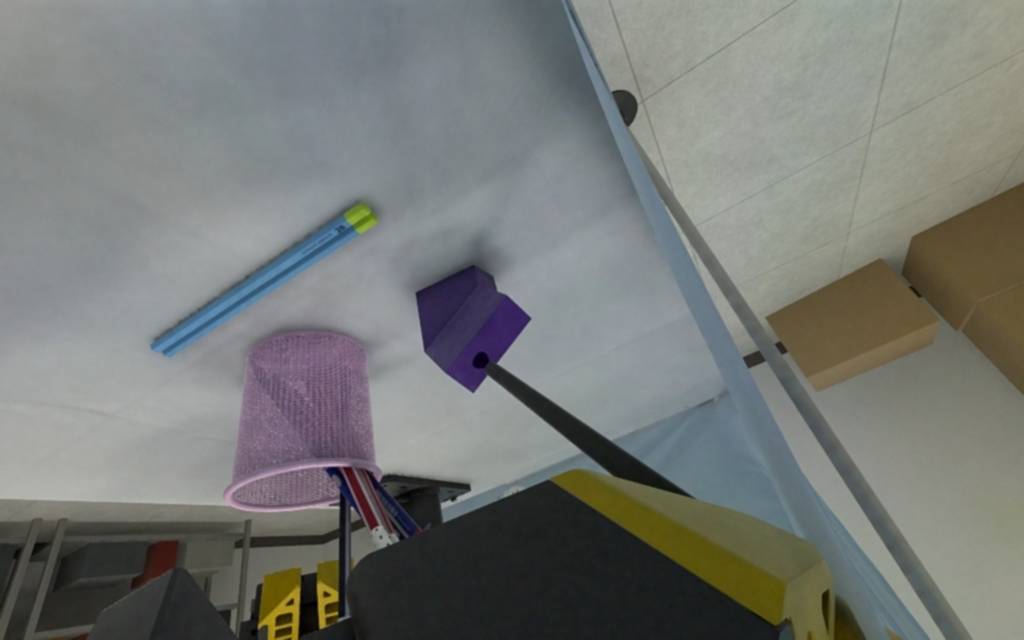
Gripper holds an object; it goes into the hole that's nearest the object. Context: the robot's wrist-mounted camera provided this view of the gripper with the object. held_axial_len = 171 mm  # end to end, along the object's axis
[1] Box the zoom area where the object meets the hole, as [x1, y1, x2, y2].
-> [420, 310, 520, 410]
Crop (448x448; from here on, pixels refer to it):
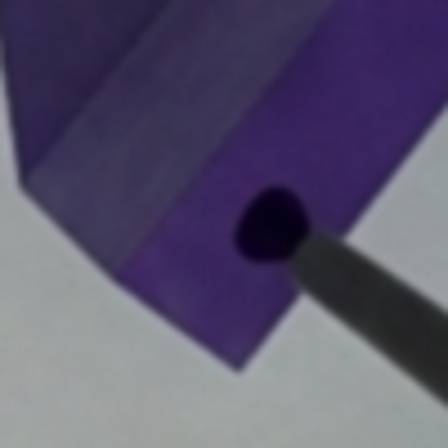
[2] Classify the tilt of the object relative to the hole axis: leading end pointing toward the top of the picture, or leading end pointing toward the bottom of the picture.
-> down
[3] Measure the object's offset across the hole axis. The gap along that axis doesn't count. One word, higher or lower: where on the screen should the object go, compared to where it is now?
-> lower
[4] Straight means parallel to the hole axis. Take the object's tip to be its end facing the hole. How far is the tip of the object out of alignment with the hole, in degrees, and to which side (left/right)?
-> 5.8 degrees, right
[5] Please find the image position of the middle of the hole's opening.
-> (273, 227)
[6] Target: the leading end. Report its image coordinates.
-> (320, 263)
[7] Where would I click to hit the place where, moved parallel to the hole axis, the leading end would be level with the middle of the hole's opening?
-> (245, 206)
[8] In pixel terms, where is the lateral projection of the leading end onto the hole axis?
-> (350, 285)
